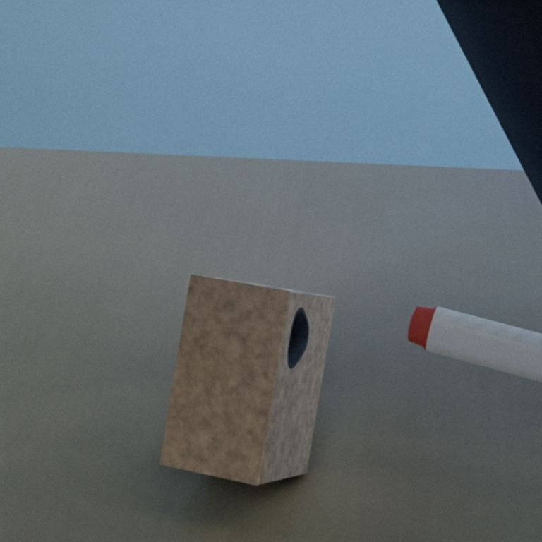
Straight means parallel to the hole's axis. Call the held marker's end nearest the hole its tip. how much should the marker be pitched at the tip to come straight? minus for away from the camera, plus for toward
-3°
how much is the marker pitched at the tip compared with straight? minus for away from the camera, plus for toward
+3°
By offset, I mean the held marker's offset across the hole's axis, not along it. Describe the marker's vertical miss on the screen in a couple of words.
Too far up
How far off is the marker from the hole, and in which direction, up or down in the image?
9.6 mm up
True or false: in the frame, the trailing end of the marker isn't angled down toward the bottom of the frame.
False
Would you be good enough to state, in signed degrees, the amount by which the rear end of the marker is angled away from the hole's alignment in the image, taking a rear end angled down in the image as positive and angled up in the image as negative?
+5°
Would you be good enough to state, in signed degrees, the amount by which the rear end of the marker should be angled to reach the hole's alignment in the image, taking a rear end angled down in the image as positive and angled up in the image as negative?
-5°
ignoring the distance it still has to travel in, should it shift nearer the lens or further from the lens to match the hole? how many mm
nearer the lens, 3.4 mm
